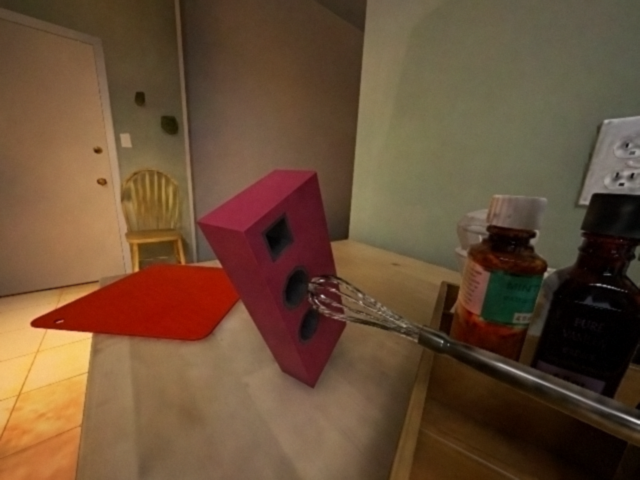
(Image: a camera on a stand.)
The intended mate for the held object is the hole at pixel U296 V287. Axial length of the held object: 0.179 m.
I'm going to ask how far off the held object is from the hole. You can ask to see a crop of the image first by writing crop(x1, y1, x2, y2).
crop(190, 130, 460, 400)
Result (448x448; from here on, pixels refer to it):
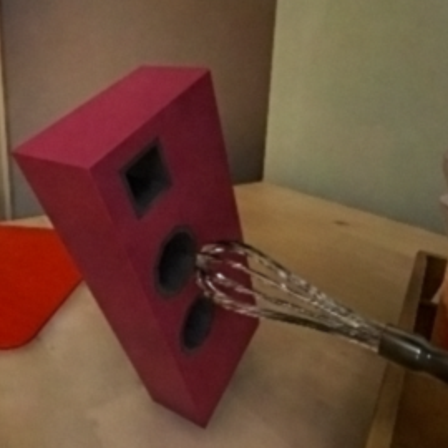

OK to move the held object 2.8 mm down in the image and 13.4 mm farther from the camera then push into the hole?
Not yet. Swing the held object's tail end 5 degrees up in the image, pivoting on its leading end. Then make that move, and guide it straight in.
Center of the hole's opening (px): (177, 261)
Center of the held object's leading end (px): (199, 259)
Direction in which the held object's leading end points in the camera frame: [-0.81, -0.24, 0.53]
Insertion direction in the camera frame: [-0.85, -0.17, 0.49]
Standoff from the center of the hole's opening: 15.7 mm
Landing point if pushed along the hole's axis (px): (159, 247)
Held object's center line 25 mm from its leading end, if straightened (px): (273, 283)
